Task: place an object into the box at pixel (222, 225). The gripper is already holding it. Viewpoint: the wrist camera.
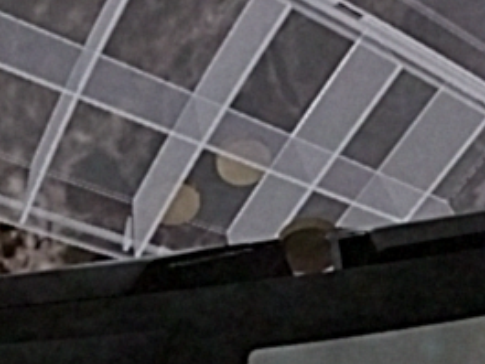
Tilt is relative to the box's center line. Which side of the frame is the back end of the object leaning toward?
Left
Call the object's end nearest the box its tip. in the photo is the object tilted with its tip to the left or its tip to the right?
right
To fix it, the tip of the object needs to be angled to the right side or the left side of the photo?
It needs to be angled to the left side.
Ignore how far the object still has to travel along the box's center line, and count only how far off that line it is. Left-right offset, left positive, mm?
-15.7 mm
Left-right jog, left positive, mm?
15.7 mm
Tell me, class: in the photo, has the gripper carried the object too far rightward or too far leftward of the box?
It has carried it too far rightward.
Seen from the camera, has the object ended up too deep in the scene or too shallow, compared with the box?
Too shallow
